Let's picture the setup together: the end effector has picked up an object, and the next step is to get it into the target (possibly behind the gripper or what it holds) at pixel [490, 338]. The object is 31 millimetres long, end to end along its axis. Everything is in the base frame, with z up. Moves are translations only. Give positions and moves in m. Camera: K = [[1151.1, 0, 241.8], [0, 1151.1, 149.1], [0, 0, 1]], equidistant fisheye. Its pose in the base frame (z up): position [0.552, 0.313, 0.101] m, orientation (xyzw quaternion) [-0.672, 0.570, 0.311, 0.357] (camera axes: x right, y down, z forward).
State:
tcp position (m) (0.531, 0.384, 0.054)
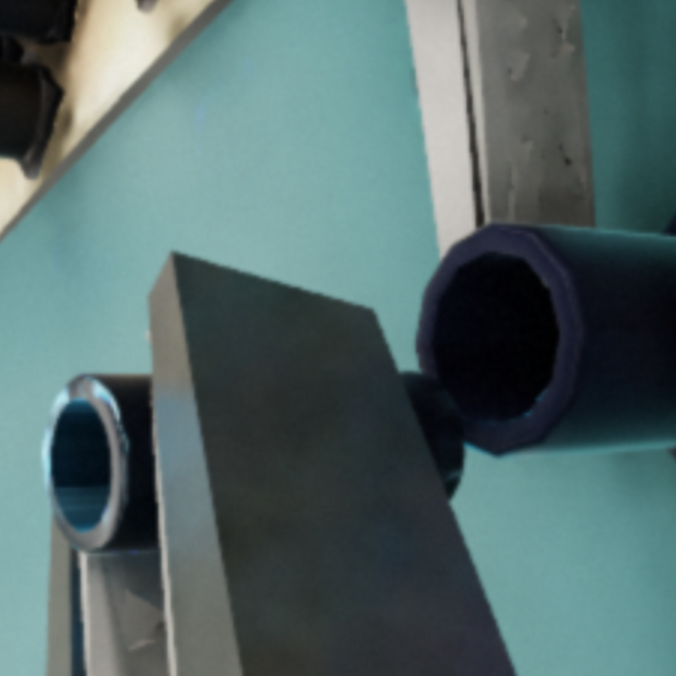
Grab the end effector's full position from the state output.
(0.531, 0.384, 0.054)
